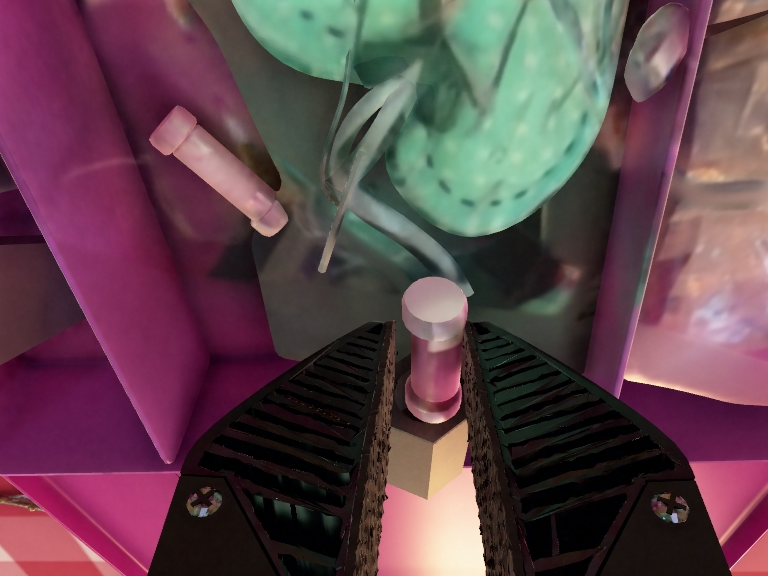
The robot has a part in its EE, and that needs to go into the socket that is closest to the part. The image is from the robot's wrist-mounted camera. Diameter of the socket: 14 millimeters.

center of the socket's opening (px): x=424, y=393
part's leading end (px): x=432, y=400
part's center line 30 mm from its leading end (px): x=441, y=319
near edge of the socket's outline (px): x=422, y=422
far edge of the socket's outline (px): x=427, y=366
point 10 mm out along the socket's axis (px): x=426, y=373
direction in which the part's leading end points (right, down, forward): [0.00, 0.65, 0.76]
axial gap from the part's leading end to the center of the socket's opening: 1.3 mm
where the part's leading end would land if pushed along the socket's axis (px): x=432, y=403

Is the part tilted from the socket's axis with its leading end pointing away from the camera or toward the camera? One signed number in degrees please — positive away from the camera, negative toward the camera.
-6

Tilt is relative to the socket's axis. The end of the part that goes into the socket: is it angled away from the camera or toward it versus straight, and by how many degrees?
Toward the camera, 6°

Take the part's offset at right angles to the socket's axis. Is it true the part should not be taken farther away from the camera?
No

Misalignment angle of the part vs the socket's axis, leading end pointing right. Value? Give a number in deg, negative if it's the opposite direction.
0

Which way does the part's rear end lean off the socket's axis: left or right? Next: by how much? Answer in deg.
0°

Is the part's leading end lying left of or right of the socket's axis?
right

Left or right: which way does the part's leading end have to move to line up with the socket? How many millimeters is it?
left, 1.9 mm
